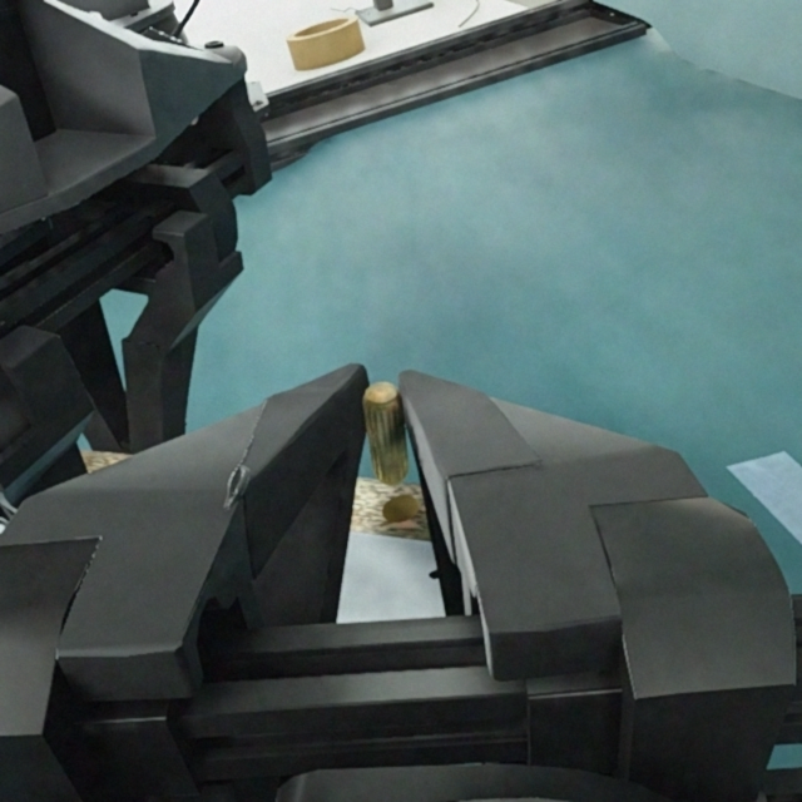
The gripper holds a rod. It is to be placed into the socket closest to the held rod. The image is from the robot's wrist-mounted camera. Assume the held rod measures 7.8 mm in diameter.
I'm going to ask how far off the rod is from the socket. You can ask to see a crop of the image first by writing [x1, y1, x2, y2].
[280, 330, 490, 540]
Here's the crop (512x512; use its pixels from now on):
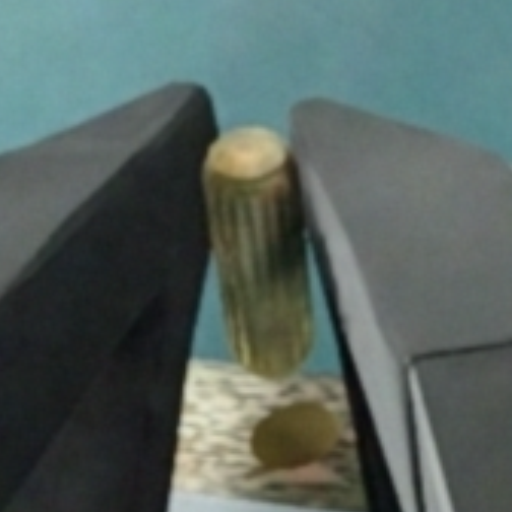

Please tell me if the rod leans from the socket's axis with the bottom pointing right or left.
Left

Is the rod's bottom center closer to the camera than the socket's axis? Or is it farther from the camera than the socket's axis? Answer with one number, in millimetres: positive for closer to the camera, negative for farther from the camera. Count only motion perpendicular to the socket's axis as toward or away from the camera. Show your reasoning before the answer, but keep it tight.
Bottom at [274, 355], socket at [294, 436]
Gap along the axis ≈ 3.9 mm
Pushed straight in, it lands at [284, 386]
Its miss has a component of 49.8 px farther from the camera
Scale that way ≈ 7.65 px/mm
Offset = 49.8 / 7.65 = 6.5 mm
So: -6.5

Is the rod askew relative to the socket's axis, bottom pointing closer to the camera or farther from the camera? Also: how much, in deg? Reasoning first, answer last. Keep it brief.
Bottom at [274, 355]
20 mm back along its center line: [253, 193]
If it were straight, that would be at [213, 179]
The difference has a component of 22.0 px closer to the camera
At about 7.01 px/mm, that's 22.0 / 7.01 = 3.1 mm
Its rear end leans asin(3.1 / 20) = 9° that way, so its bottom points farther from the camera
So: 9° farther

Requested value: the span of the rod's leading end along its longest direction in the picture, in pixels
81

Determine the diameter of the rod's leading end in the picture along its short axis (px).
61

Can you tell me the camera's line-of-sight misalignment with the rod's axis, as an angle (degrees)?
41

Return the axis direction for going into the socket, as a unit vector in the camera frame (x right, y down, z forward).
[0.24, 0.78, 0.57]

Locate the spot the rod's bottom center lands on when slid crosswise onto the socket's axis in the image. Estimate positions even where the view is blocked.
[283, 404]
